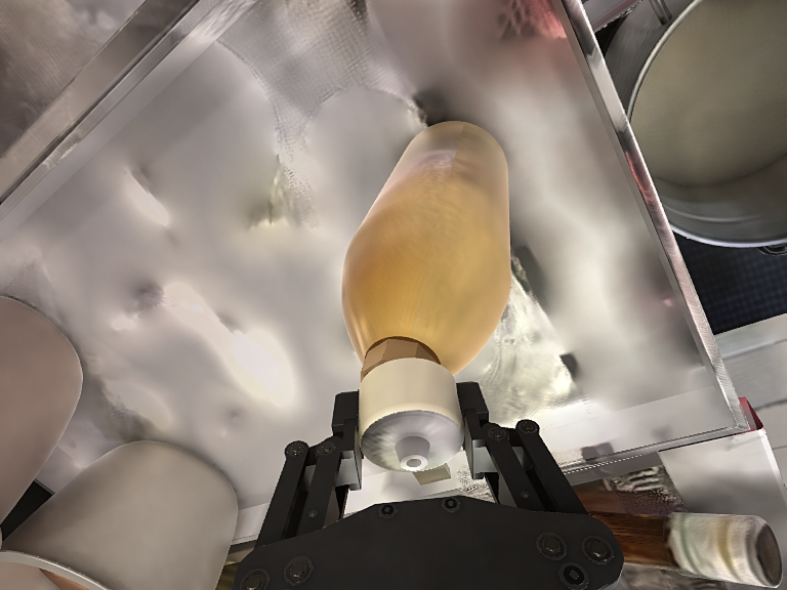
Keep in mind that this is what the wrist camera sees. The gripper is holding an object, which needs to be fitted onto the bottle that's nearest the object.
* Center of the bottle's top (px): (396, 389)
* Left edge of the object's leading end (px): (358, 386)
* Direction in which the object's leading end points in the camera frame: [-0.04, -0.60, 0.80]
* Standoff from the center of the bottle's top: 5.8 mm
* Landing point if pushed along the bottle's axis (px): (409, 379)
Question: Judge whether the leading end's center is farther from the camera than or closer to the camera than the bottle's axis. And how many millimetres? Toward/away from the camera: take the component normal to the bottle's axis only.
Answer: 6.9 mm closer
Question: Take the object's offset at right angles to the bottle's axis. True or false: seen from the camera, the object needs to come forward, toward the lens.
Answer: False
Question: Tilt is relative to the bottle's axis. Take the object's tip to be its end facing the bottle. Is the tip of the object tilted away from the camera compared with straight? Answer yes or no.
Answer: no
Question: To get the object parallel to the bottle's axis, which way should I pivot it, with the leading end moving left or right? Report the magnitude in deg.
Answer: 13.0° right
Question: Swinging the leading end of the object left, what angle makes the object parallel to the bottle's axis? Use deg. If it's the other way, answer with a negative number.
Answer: -13.0
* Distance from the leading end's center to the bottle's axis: 8.1 mm
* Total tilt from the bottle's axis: 13.2°
